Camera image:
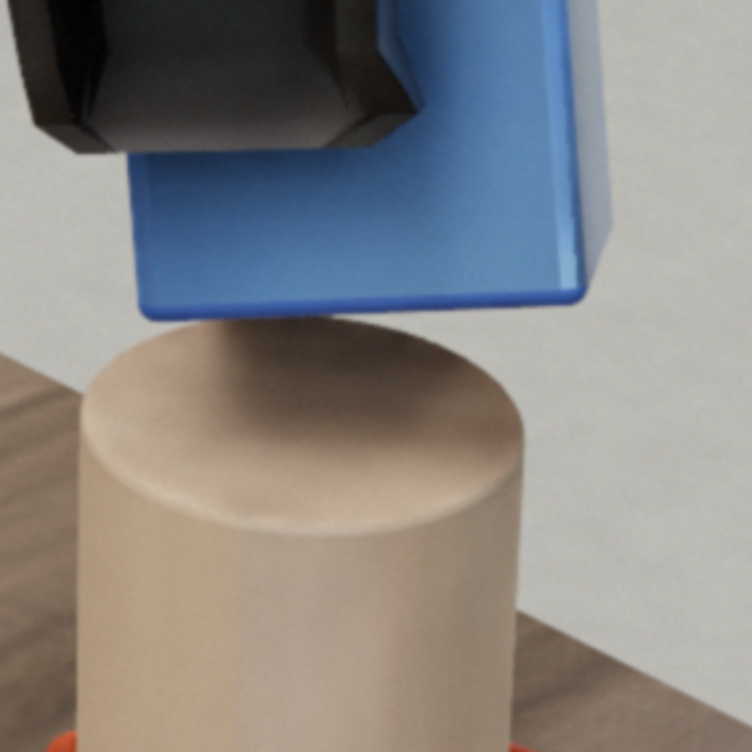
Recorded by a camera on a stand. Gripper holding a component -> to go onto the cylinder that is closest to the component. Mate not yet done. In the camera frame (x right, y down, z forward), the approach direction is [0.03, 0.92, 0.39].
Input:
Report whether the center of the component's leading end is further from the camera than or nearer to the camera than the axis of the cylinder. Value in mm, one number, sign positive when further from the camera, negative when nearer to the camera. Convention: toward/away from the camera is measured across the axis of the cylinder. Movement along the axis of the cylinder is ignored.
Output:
3.9
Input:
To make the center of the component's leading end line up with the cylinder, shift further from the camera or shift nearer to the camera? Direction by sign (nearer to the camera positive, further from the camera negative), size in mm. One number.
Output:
3.9
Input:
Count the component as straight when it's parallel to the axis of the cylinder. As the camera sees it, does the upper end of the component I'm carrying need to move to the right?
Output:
Yes
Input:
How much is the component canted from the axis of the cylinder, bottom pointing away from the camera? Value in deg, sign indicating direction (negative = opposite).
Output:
-18
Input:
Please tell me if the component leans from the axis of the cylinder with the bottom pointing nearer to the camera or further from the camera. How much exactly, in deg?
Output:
Nearer, 18 degrees
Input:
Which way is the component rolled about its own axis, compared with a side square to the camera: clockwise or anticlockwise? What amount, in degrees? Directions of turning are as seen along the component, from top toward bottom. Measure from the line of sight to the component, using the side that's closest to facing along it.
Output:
Clockwise, 7 degrees
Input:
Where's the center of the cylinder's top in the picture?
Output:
[301, 413]
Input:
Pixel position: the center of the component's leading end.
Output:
[384, 278]
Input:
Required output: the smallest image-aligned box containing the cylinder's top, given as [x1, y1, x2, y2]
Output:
[79, 311, 524, 526]
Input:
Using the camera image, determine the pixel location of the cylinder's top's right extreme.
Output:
[527, 426]
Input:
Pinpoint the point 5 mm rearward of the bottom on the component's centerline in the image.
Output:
[378, 203]
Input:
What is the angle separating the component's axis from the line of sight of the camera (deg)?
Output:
81 degrees
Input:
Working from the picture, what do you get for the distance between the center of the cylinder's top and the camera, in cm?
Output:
30.0 cm
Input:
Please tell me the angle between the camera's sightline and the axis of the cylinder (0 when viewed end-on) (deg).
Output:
61 degrees
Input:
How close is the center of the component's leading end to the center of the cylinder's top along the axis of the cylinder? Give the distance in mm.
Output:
8.2 mm
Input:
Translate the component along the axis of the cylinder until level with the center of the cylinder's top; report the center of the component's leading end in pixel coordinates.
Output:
[378, 389]
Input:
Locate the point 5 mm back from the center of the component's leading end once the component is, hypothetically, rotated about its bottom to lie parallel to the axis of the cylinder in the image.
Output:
[387, 210]
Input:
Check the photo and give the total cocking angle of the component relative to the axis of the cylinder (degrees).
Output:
19 degrees
